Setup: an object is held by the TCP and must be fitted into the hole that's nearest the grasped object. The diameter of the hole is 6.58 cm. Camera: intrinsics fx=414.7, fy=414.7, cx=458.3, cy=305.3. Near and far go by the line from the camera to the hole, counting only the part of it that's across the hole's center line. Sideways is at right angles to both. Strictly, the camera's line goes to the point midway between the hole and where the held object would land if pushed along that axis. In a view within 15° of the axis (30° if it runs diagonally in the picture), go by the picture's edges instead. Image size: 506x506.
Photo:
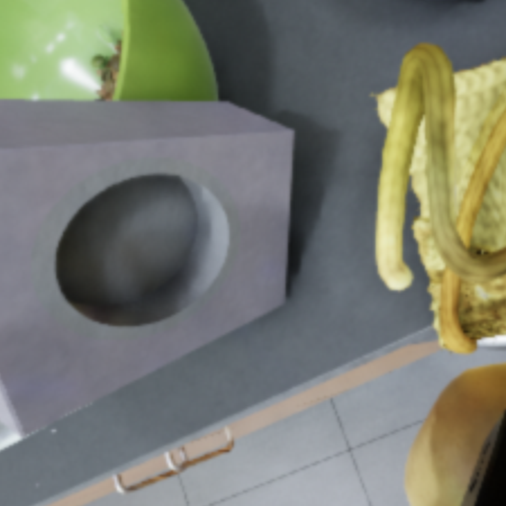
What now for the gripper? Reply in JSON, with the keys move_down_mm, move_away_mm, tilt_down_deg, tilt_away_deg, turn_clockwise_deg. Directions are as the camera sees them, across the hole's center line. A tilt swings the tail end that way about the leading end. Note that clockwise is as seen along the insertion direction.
{"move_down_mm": -3.4, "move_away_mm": -2.3, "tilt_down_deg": 2, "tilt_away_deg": -8, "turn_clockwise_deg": 0}
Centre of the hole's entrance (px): (157, 253)
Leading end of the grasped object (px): (425, 421)
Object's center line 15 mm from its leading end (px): (465, 443)
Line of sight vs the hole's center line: 42 deg
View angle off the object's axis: 88 deg
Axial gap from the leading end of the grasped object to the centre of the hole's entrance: 127.2 mm
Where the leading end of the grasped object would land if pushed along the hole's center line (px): (156, 263)
